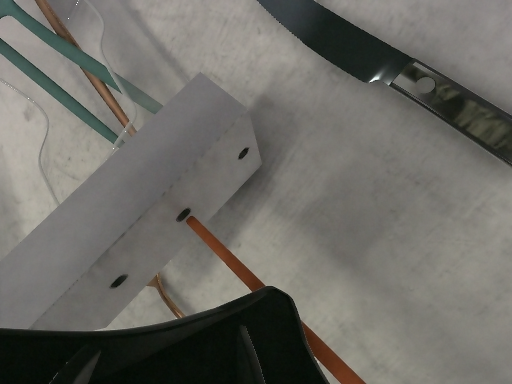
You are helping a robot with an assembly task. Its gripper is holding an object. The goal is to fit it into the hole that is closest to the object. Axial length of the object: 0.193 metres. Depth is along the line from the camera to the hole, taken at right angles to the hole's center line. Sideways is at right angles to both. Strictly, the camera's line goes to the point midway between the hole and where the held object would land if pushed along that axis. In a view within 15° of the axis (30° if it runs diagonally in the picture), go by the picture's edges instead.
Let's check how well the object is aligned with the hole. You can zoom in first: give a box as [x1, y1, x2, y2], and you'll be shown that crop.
[150, 180, 250, 280]
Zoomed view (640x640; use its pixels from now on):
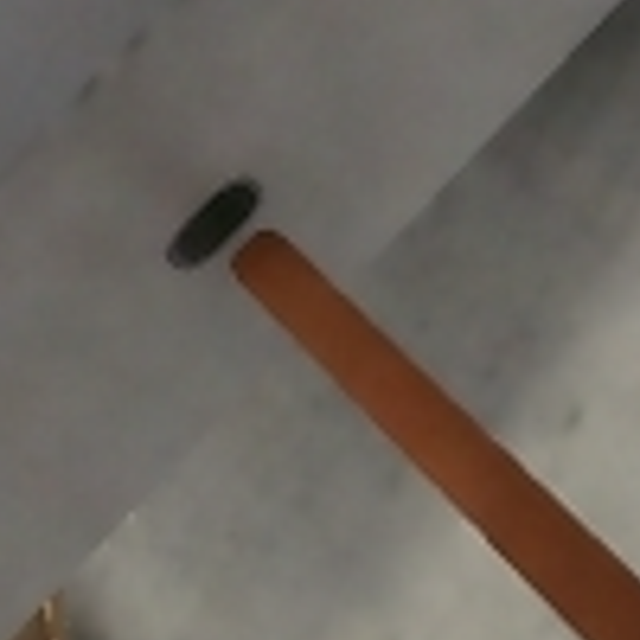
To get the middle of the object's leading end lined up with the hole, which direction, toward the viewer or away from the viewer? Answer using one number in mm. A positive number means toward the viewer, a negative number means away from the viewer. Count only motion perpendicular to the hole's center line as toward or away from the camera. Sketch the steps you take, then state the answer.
Leading end at (251, 247), hole at (215, 224)
Gap along the axis ≈ 2.3 mm
Pushed straight in, it lands at (231, 227)
Its miss has a component of 13.4 px away from the viewer
Scale that way ≈ 5.21 px/mm
Offset = 13.4 / 5.21 = 2.6 mm
Answer: 2.6
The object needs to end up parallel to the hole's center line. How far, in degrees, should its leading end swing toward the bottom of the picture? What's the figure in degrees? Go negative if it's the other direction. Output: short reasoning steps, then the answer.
Leading end at (251, 247)
30 mm back along its center line: (532, 529)
If it were straight, that would be at (535, 527)
The difference has a component of 3.9 px toward the bottom of the picture
At about 14.59 px/mm, that's 3.9 / 14.59 = 0.3 mm
Its rear end leans asin(0.3 / 30) = 1° that way, so its leading end points toward the top of the picture
Answer: 1
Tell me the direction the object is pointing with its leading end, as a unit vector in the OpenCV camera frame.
[-0.72, -0.63, 0.29]
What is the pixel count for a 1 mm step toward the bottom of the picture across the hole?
13.9
